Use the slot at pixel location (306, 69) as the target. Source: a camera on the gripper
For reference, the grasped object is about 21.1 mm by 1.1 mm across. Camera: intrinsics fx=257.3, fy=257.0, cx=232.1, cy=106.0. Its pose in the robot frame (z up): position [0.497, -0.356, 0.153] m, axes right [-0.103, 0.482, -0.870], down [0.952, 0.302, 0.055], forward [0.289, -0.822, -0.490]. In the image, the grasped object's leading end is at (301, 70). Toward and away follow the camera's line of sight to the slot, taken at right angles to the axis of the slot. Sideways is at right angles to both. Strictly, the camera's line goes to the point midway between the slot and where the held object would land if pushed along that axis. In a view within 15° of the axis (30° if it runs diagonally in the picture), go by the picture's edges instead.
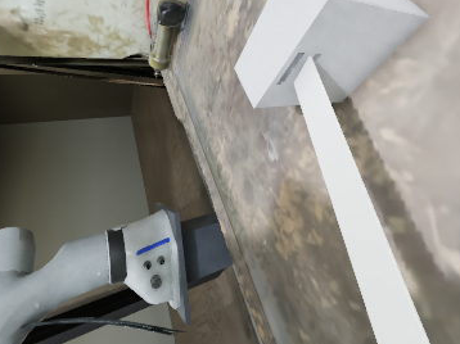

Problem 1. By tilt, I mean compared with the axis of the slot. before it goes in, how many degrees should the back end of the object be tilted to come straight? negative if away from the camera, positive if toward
-12°

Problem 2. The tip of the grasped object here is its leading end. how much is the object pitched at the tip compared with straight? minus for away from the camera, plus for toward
-12°

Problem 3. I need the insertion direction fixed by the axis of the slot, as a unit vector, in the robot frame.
[-0.56, -0.83, 0.00]

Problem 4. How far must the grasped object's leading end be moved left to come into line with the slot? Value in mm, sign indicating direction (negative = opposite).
-2.2

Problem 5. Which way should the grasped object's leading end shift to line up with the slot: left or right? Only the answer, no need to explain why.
right

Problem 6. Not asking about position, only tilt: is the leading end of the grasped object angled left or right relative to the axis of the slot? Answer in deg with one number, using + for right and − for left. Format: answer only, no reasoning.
10

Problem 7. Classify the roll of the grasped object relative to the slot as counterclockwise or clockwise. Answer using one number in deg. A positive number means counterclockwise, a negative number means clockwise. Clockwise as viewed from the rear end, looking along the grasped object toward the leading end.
8

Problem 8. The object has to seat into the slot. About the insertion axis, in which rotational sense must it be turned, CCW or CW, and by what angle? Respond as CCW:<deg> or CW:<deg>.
CW:8

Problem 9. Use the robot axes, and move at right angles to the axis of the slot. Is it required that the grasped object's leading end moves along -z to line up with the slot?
yes

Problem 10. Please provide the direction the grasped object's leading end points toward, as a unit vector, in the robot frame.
[-0.55, -0.79, -0.27]

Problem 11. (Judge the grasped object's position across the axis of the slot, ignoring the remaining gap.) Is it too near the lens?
Yes

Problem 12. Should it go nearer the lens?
No
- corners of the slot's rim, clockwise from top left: (316, 53), (322, 53), (297, 84), (292, 84)
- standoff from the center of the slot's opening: 2.2 mm
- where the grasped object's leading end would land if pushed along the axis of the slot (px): (299, 67)
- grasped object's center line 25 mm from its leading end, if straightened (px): (326, 106)
